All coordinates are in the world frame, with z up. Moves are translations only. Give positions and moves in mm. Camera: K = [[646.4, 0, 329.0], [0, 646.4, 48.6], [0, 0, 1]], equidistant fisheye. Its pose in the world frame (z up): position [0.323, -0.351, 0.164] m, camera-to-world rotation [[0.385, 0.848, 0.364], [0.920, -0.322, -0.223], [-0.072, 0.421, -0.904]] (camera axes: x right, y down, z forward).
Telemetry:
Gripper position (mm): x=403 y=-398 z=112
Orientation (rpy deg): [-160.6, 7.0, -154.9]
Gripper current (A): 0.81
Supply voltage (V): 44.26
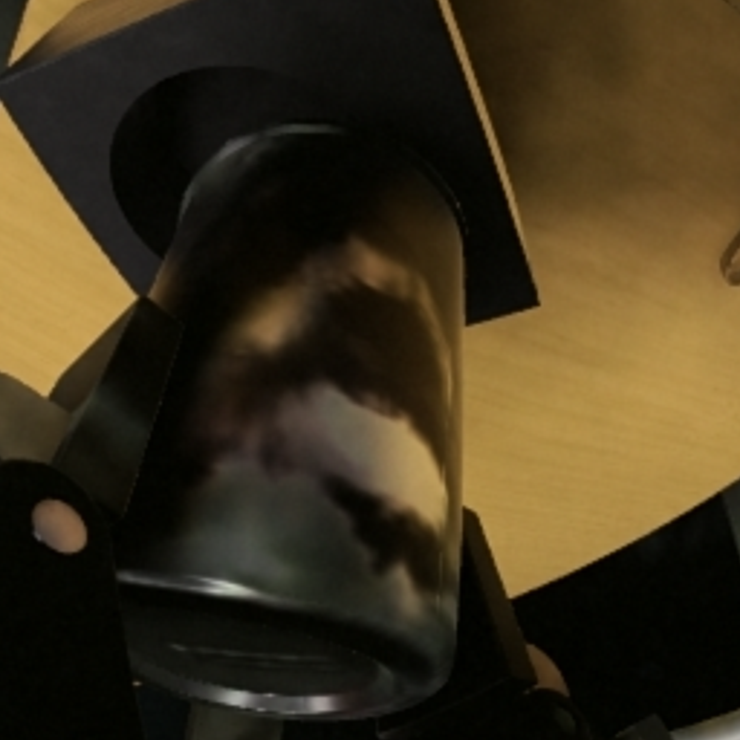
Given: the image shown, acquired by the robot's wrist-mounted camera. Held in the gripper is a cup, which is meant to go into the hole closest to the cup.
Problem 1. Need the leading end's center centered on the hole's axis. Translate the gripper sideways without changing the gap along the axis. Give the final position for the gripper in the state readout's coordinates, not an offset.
x=388 y=-411 z=112

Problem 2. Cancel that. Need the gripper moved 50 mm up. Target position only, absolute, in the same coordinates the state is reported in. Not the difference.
x=403 y=-398 z=162
